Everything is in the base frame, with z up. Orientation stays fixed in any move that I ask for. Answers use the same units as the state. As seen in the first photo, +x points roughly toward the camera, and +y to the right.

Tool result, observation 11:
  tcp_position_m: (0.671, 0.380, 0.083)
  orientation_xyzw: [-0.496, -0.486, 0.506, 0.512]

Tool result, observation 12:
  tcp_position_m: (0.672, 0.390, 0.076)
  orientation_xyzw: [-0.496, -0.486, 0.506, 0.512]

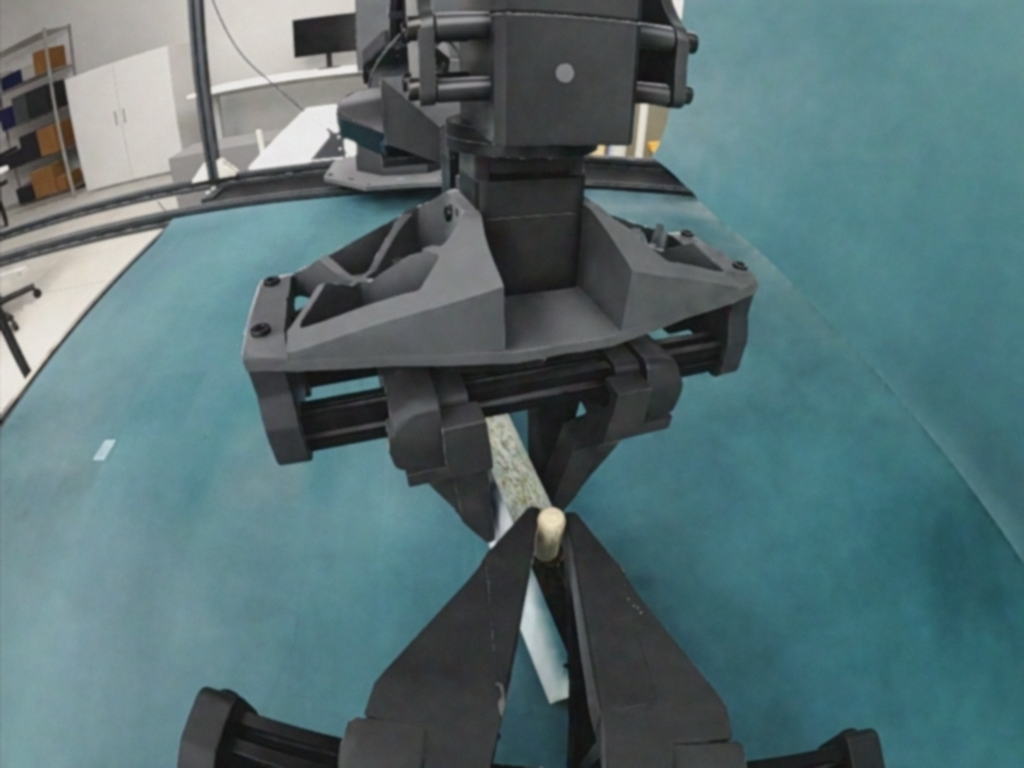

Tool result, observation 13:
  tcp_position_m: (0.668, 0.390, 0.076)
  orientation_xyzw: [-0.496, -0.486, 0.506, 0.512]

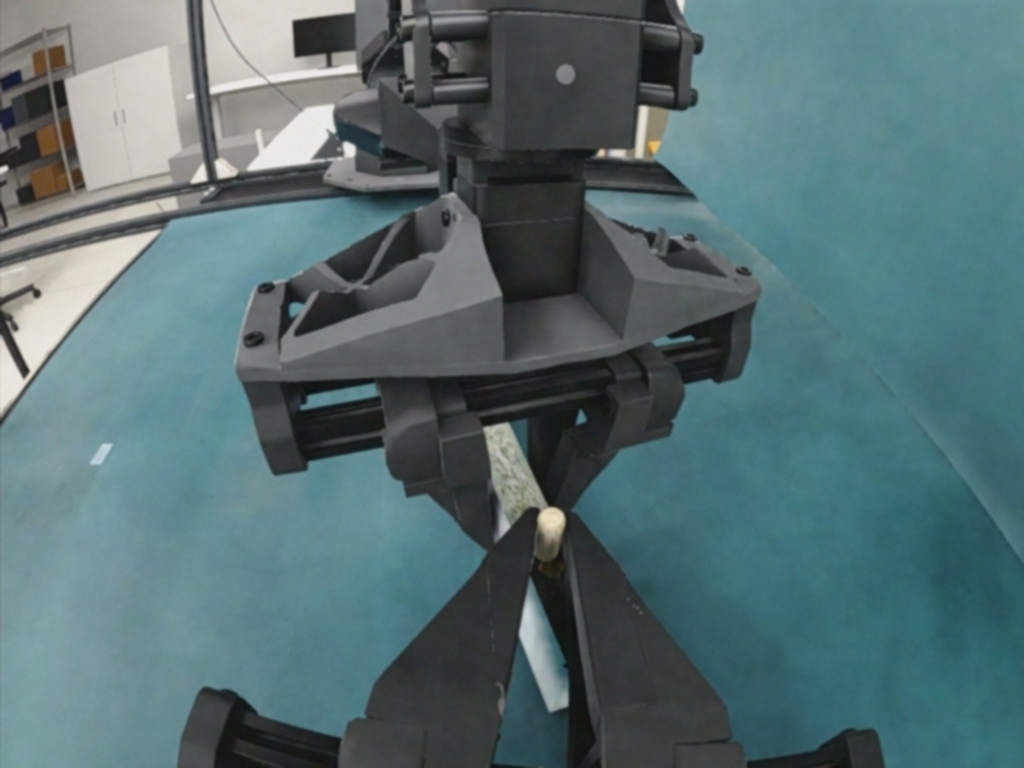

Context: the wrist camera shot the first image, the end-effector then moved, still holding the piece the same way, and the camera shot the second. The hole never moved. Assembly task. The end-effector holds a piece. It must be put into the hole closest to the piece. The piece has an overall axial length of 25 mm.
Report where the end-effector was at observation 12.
(0.672, 0.390, 0.076)
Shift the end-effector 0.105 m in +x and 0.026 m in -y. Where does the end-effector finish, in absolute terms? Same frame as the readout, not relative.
(0.773, 0.364, 0.076)
